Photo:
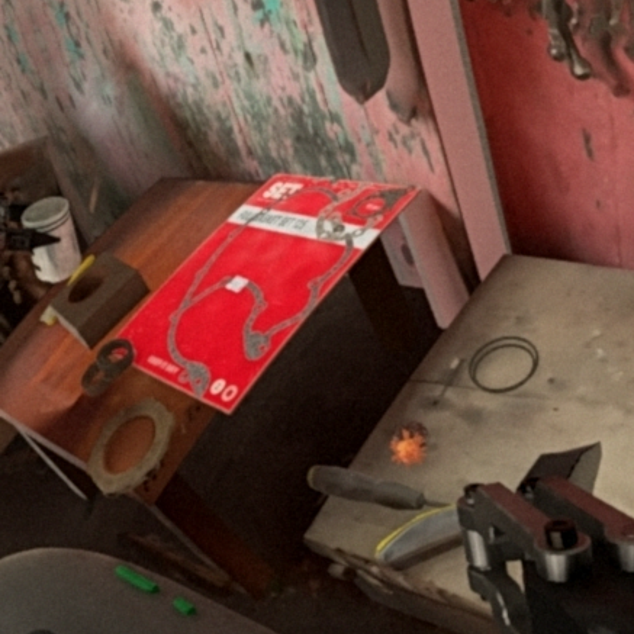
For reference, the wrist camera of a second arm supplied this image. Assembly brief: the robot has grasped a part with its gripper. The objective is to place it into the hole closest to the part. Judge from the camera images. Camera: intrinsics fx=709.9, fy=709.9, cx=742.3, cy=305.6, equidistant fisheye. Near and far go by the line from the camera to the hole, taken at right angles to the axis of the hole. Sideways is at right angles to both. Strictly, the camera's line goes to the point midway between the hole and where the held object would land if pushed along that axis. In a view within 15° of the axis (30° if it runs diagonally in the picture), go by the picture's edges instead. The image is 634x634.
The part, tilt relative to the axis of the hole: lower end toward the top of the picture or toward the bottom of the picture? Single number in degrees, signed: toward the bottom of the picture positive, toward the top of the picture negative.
16
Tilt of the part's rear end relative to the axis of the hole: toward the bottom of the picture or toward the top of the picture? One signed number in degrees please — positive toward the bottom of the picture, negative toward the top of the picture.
-16
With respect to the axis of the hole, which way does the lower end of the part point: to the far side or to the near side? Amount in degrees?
8° to the far side
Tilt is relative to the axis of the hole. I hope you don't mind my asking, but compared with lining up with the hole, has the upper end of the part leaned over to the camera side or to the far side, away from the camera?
Camera side
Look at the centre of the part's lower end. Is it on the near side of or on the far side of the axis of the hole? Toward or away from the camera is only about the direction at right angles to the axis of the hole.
far side
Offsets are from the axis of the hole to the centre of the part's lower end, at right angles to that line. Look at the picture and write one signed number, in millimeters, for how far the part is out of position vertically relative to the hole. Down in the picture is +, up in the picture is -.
+16.5 mm
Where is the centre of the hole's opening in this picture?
(87, 285)
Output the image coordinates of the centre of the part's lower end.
(59, 267)
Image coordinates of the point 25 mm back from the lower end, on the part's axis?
(54, 247)
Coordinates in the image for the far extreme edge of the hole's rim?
(81, 277)
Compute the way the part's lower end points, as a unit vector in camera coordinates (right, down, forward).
[-0.23, 0.81, 0.53]
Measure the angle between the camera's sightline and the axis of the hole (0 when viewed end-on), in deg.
67
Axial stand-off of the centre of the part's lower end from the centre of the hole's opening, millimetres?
32.1 mm
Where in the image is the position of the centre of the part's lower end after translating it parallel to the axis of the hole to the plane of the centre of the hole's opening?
(73, 290)
